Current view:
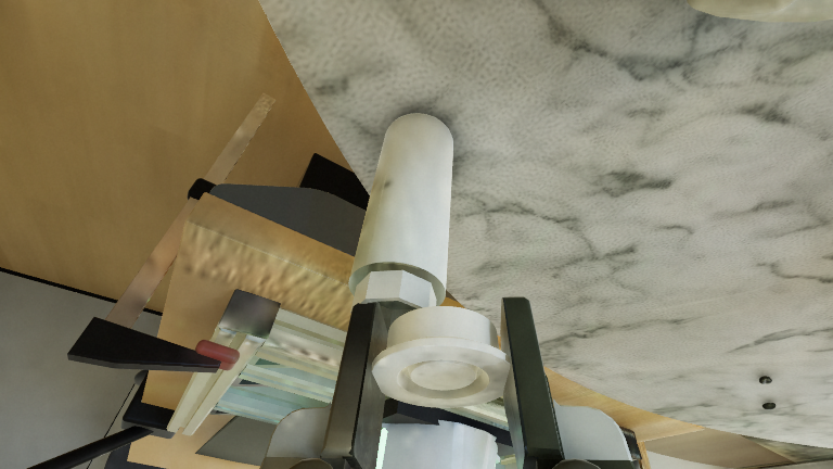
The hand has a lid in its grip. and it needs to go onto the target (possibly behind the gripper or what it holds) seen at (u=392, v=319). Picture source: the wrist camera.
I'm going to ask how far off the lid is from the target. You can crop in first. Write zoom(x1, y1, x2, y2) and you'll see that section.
zoom(290, 139, 620, 469)
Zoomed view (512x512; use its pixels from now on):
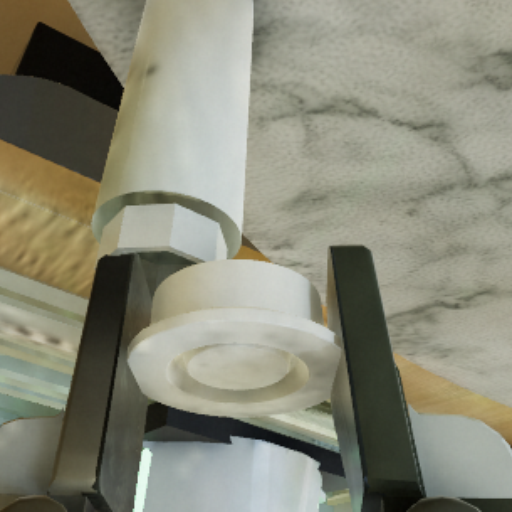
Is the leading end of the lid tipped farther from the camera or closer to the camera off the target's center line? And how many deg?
3 degrees farther
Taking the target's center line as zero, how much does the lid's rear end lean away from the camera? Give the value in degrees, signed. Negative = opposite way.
-3
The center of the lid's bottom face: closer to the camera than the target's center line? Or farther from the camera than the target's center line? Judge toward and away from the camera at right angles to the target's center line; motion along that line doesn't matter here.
Closer
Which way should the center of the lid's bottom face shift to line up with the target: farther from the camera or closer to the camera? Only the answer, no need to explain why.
Farther
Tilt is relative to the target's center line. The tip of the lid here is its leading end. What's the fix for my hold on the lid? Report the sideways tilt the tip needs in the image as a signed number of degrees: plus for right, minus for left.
3°
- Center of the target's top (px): (159, 279)
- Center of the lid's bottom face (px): (236, 305)
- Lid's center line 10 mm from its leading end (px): (236, 362)
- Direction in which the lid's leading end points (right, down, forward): [0.03, -0.72, 0.69]
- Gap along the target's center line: 3.8 mm
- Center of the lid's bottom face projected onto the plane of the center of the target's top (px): (237, 284)
